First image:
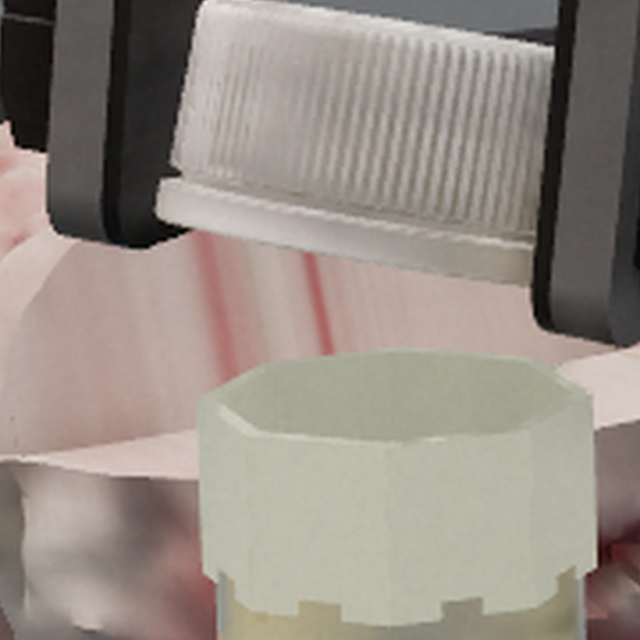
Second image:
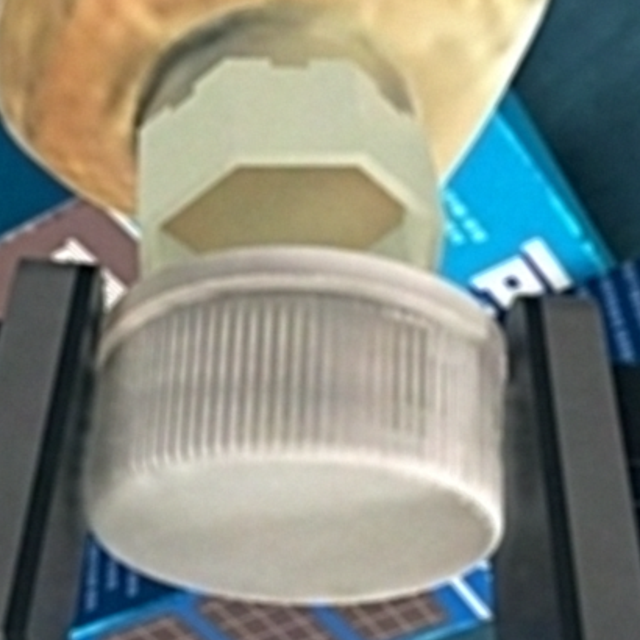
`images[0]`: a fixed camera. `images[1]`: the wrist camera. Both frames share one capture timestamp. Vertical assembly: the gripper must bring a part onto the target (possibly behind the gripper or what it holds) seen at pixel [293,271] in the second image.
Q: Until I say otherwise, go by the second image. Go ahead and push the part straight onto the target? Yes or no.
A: No. Tilt the part's rear end 7° right and 14° towards the camera, pivoting on its leading end. Then slide it straight on.
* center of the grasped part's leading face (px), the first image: (385, 255)
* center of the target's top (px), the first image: (391, 395)
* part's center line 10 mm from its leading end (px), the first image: (406, 129)
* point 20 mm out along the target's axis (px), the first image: (382, 149)
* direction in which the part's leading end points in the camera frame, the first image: [-0.16, 0.98, 0.09]
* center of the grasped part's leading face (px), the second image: (302, 355)
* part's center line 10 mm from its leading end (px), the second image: (297, 455)
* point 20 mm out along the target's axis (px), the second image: (309, 428)
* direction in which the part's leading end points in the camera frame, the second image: [0.02, -0.87, 0.49]
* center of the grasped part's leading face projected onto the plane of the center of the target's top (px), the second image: (293, 268)
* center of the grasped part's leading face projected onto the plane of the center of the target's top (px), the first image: (390, 396)

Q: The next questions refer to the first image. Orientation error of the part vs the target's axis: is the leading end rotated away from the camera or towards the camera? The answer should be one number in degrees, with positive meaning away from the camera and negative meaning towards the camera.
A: -11

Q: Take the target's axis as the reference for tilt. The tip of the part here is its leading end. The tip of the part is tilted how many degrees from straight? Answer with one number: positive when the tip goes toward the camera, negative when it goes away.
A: +11°
